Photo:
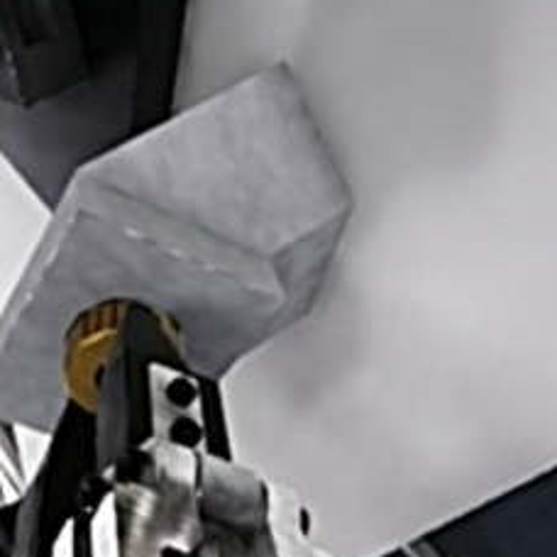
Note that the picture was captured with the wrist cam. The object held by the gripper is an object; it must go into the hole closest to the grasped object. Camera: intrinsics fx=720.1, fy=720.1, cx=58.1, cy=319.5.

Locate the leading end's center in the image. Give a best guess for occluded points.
(123, 348)
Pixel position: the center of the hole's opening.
(123, 347)
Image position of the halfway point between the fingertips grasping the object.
(111, 345)
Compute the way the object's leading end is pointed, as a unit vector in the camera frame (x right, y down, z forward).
[0.08, -0.58, 0.81]
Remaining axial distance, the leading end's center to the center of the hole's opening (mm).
18.4 mm
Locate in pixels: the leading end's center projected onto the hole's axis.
(127, 390)
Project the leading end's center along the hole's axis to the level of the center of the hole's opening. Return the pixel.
(120, 306)
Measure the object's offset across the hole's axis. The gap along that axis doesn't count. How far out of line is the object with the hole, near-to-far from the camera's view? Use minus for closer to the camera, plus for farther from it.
-13.9 mm
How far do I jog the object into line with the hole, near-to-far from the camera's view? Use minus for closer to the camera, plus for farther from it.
+13.9 mm
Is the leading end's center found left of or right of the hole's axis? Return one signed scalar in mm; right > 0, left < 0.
0.0
